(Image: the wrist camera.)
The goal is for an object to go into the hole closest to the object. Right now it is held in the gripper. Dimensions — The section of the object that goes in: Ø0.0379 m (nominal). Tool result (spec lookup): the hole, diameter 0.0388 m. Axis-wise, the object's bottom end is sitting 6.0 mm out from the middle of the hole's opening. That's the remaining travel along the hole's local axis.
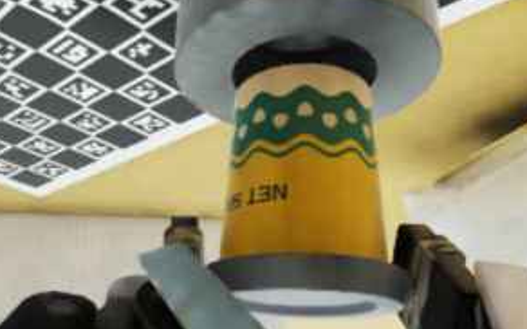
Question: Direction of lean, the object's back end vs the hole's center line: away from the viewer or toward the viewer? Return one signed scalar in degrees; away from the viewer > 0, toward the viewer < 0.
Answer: 4

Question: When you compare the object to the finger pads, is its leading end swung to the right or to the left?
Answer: right

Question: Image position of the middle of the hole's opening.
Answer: (303, 76)

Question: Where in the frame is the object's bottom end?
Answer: (301, 95)

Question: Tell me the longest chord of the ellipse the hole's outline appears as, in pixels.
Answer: 146 px

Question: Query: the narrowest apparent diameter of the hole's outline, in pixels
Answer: 77 px

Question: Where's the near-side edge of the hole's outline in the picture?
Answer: (303, 34)

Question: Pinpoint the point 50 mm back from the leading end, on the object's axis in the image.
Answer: (301, 280)

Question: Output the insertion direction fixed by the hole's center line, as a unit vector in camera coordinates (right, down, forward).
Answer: [0.05, -0.94, 0.35]

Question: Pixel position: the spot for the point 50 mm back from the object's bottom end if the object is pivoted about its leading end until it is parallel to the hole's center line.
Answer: (303, 277)

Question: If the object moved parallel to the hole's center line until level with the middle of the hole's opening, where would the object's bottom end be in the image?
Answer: (301, 76)

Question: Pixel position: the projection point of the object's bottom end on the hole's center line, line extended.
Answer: (303, 96)

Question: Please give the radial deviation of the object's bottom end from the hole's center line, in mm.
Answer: 0.5 mm
